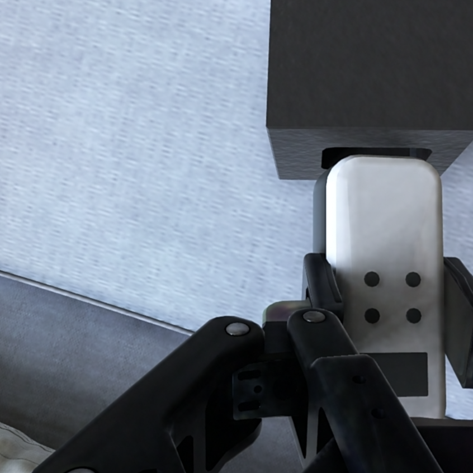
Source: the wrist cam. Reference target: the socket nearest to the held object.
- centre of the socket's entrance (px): (373, 159)
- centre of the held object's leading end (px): (374, 162)
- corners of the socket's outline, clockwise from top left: (322, 146), (435, 148), (418, 171), (320, 169)
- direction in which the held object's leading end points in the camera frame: [0.01, -1.00, 0.09]
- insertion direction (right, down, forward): [0.04, -0.99, 0.17]
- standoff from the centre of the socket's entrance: 5.4 mm
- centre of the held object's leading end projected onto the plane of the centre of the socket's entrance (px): (374, 145)
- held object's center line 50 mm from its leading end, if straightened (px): (373, 326)
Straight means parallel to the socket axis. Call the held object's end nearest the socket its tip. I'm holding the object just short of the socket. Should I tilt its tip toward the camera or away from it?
Away from the camera.
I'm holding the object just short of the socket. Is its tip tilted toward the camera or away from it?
Toward the camera.
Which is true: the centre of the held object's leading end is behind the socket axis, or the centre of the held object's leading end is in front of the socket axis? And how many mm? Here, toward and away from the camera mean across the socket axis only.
in front, 16.3 mm
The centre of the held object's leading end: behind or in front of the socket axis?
in front
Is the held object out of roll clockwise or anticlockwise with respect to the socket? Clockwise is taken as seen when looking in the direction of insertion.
clockwise
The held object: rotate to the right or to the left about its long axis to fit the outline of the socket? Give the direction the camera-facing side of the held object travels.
left
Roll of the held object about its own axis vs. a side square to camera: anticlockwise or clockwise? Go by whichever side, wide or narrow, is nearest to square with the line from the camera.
clockwise
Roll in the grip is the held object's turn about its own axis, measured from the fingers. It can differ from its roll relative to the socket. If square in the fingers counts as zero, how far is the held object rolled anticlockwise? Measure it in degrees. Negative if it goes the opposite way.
-9
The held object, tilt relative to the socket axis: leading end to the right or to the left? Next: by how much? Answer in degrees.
left, 1°
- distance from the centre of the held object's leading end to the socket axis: 16.3 mm
